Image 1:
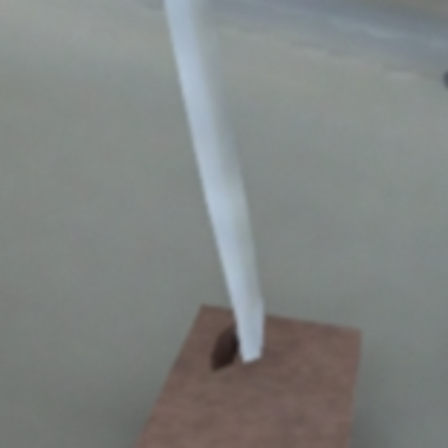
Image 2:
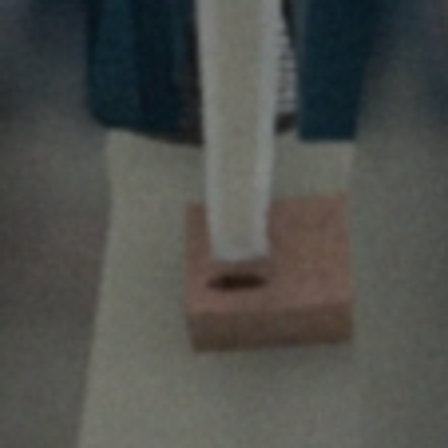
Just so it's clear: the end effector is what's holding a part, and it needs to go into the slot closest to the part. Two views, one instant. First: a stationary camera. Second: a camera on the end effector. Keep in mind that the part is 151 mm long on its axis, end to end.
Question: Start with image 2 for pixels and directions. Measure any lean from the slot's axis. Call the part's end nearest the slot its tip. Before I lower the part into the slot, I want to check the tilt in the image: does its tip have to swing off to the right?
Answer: Yes

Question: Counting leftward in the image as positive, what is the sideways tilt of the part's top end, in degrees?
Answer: -2.6°

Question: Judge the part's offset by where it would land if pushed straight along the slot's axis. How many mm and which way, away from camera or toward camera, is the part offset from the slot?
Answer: 4.5 mm away from the camera.

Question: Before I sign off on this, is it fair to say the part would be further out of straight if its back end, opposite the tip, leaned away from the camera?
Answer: No

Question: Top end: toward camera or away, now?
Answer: toward

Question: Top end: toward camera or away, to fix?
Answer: away
